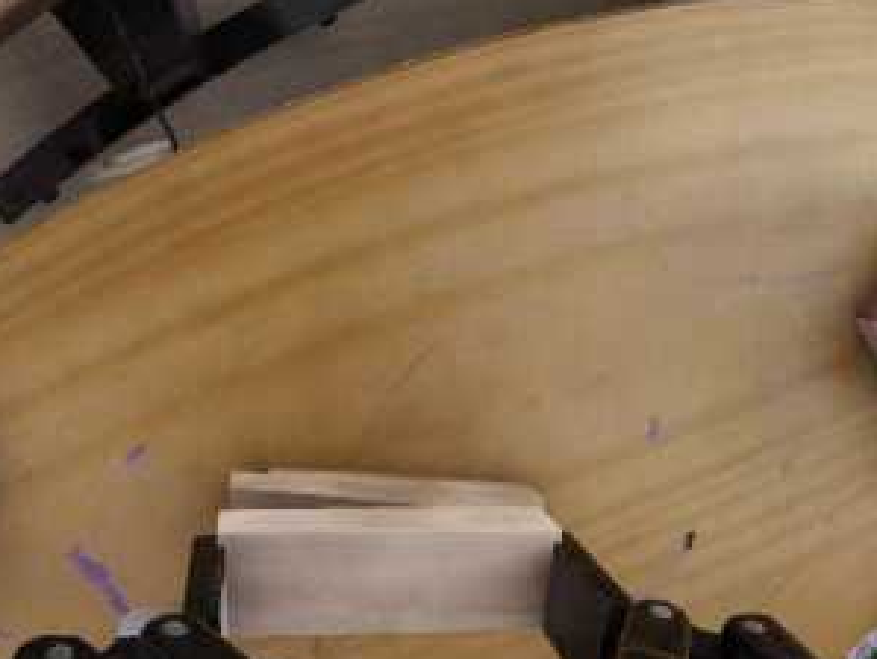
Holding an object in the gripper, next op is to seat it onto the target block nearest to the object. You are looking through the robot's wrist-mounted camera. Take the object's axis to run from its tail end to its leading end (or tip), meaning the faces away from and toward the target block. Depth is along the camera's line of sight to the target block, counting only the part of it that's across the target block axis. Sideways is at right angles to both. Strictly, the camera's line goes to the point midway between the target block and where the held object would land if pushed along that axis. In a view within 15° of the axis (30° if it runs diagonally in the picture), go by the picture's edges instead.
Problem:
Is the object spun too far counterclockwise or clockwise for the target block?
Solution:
Counterclockwise

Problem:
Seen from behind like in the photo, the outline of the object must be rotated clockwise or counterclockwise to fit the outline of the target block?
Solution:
clockwise

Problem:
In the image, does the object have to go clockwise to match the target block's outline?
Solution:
Yes.

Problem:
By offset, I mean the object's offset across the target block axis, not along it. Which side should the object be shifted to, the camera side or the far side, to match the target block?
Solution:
The far side, 2.0 mm.

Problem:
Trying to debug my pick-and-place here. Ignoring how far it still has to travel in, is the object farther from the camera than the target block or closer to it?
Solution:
Closer

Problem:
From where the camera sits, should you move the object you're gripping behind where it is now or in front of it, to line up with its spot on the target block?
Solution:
Behind
